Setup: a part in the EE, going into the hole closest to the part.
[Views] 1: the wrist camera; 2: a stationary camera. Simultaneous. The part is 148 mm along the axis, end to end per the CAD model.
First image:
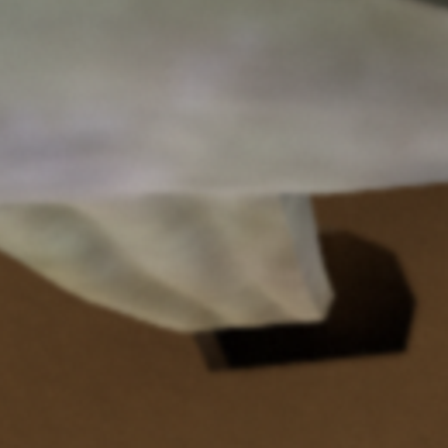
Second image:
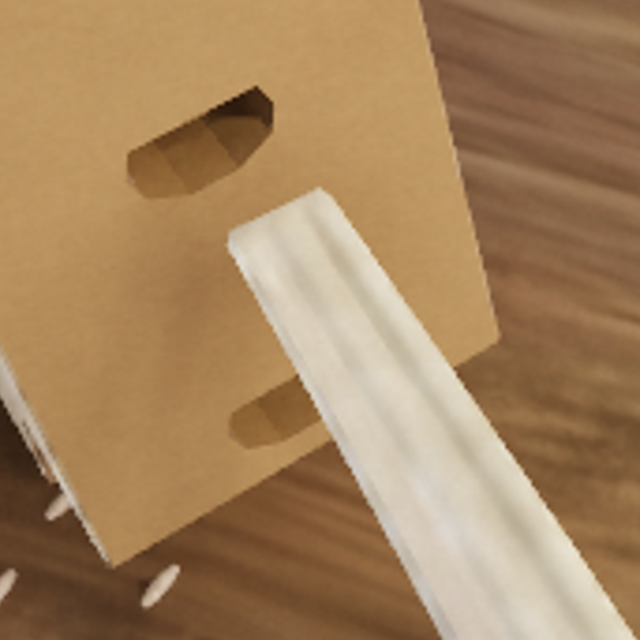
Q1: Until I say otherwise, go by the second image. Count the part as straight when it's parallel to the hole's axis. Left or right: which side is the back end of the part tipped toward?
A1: Left
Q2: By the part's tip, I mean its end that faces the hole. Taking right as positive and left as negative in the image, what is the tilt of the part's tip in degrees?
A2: 3°
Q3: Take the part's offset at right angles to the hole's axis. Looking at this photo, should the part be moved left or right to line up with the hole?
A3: It should be moved left.
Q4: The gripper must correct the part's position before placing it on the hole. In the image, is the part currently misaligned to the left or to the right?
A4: To the right
